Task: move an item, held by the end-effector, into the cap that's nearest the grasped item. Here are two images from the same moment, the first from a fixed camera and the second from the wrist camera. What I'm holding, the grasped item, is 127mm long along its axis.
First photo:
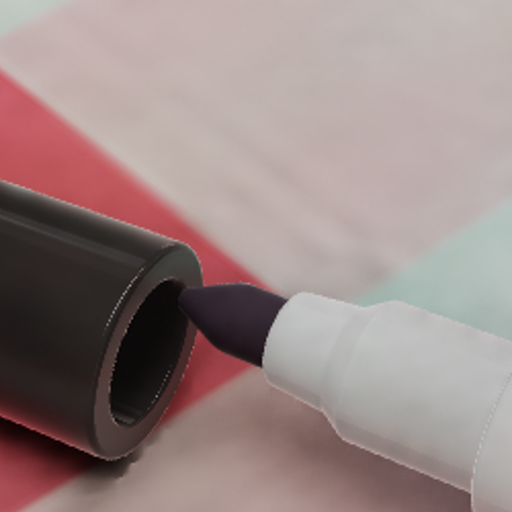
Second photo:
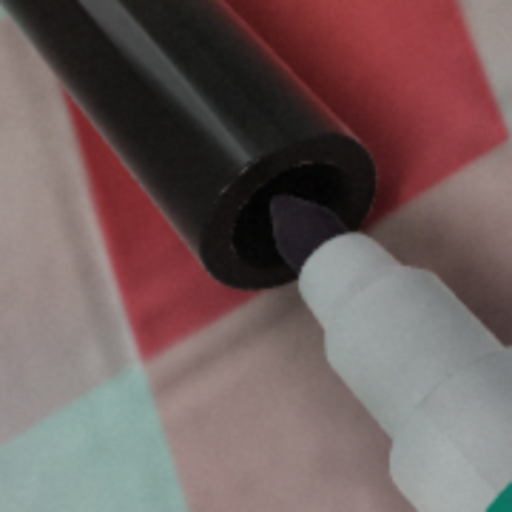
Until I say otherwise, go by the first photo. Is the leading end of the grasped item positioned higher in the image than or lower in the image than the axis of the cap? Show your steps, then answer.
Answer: Leading end at (181, 297), cap at (149, 353)
Gap along the axis ≈ 1.9 mm
Pushed straight in, it lands at (157, 288)
Its miss has a component of 63.9 px up in the image
Scale that way ≈ 14.13 px/mm
Offset = 63.9 / 14.13 = 4.5 mm
Final answer: higher
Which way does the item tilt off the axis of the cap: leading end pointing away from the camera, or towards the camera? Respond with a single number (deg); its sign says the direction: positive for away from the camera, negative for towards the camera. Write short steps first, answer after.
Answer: If it were straight, the item would be seen about 69° from end-on
It's seen about 69° from end-on
Its rear end leans 69 - 69 = 0°
Final answer: 0
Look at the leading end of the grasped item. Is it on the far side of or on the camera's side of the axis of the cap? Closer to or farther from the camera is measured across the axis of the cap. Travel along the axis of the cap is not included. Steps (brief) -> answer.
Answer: The first photo: leading end at (181, 297), cap at (149, 353)
The second photo: leading end at (277, 200), cap at (293, 216)
Let g be the gap along the axis, d the offset away from the first photo's camera, and s the offset downward in the first photo
s ≈ -4.5 mm
In the first photo it looks 0.7 mm out along the axis: 0.93 g + 0.37 d = 0.7
In the second photo it looks -0.1 mm across the axis (right is positive): 0.86 d - 0.52 s = -0.1
Solving: g = 1.9 mm, d = -2.8 mm
Final answer: camera's side
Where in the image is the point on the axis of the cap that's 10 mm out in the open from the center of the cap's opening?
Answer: (273, 401)
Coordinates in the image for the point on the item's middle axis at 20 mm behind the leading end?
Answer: (435, 395)
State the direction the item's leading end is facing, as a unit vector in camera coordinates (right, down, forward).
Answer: [-0.91, -0.36, 0.21]
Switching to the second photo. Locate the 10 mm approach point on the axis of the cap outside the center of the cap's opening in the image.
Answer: (360, 293)
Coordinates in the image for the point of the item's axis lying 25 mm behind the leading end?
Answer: (460, 406)
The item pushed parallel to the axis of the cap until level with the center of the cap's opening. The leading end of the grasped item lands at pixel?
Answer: (264, 185)
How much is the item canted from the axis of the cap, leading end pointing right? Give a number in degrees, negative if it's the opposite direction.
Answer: -1
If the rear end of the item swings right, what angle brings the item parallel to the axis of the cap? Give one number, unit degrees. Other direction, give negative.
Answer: -1
